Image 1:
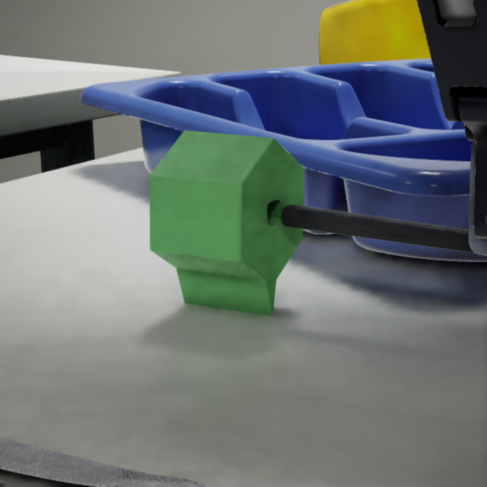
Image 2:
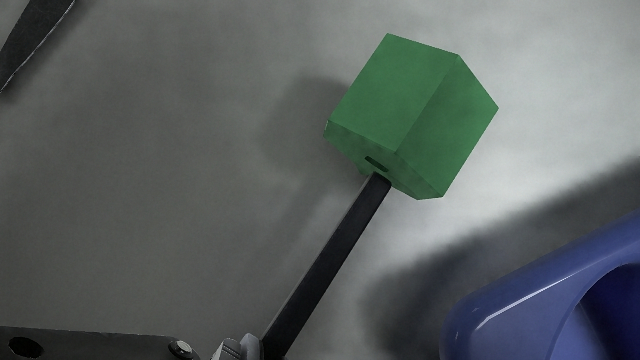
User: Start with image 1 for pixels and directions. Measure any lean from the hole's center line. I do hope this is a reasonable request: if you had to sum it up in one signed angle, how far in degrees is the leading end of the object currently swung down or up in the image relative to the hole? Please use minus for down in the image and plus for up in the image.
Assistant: +2.1°
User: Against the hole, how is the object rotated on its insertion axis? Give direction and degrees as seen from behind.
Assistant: Clockwise 5.8°
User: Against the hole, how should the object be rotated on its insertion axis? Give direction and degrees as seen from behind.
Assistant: Anticlockwise 5.8°
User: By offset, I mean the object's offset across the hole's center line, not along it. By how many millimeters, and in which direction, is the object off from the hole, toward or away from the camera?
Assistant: 5 mm away from the camera
